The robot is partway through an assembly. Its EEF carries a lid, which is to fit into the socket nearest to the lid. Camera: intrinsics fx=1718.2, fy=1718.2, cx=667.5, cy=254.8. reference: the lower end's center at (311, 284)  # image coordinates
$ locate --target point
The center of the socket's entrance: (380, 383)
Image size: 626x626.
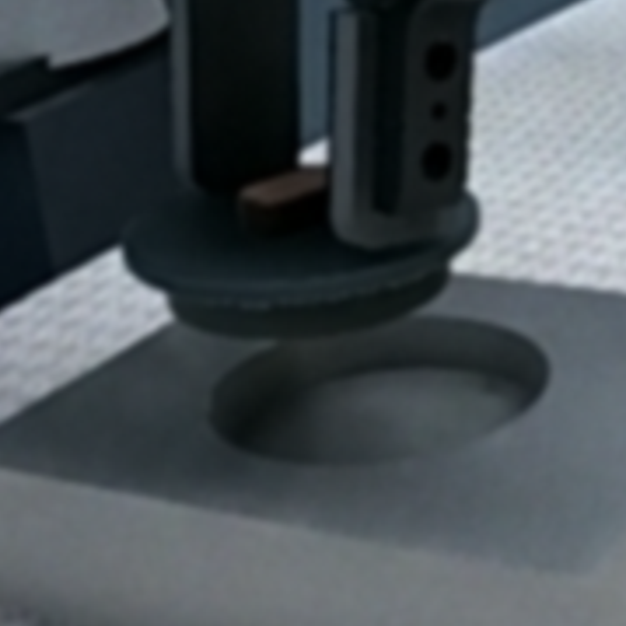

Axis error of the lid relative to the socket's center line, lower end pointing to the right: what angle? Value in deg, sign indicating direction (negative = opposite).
-1.1
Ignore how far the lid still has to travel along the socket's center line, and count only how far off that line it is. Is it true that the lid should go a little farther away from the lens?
Yes
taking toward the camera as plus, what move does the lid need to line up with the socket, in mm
-7.1 mm
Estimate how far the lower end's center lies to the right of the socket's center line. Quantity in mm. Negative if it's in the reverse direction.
-9.9
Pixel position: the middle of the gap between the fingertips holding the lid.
(312, 175)
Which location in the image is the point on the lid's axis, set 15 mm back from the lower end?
(301, 203)
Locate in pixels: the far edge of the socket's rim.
(369, 319)
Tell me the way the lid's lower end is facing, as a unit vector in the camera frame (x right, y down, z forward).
[0.03, 0.93, 0.36]
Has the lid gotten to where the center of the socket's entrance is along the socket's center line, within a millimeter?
No
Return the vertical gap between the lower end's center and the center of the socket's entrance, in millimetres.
24.0 mm
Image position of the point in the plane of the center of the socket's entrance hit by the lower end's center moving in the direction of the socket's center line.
(327, 407)
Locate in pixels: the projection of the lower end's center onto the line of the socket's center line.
(365, 263)
